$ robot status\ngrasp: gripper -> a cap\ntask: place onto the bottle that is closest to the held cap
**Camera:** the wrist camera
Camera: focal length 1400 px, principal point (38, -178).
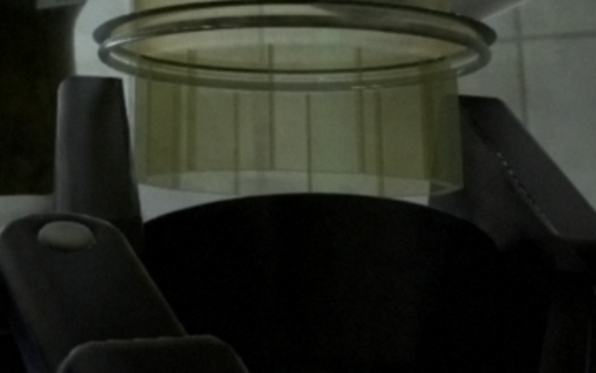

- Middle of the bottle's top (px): (292, 186)
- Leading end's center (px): (297, 263)
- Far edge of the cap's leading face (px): (301, 321)
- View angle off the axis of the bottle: 85°
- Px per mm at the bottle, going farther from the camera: 0.8
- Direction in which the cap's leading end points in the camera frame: [0.03, -0.81, 0.59]
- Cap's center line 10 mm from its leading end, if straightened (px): (299, 365)

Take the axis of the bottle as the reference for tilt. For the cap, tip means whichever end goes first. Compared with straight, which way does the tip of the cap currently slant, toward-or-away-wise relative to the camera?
Away from the camera

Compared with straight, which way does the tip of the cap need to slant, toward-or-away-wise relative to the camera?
Toward the camera

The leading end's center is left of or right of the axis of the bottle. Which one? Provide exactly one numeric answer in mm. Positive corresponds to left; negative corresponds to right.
-0.3

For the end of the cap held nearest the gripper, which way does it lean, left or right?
right

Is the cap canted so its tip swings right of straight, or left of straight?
Left
